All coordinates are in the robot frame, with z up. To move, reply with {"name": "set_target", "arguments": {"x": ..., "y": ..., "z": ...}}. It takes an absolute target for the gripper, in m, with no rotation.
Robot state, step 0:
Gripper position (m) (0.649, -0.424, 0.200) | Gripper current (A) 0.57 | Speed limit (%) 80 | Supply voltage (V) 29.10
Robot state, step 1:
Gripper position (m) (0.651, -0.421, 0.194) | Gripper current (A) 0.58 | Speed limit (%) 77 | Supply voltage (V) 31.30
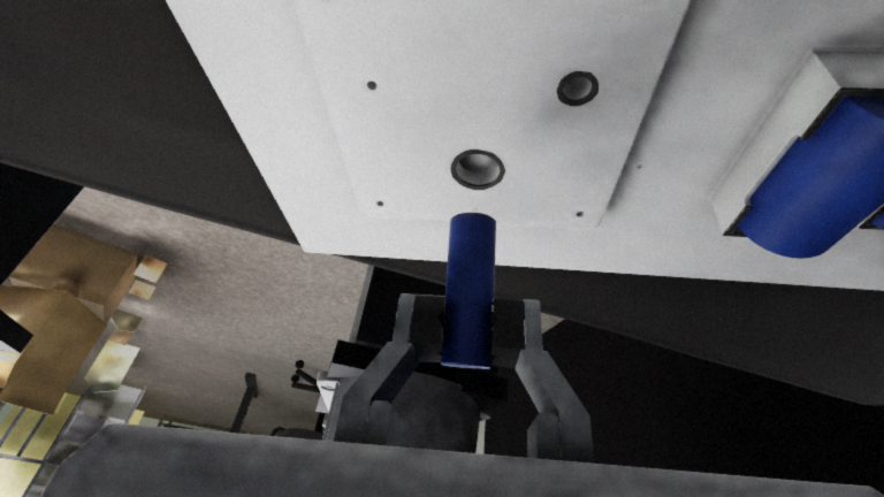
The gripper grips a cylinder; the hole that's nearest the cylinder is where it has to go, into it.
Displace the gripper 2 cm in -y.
{"name": "set_target", "arguments": {"x": 0.651, "y": -0.441, "z": 0.194}}
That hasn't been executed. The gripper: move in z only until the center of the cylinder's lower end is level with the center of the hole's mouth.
{"name": "set_target", "arguments": {"x": 0.651, "y": -0.421, "z": 0.163}}
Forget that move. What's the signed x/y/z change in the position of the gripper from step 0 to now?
(0.002, 0.003, -0.006)
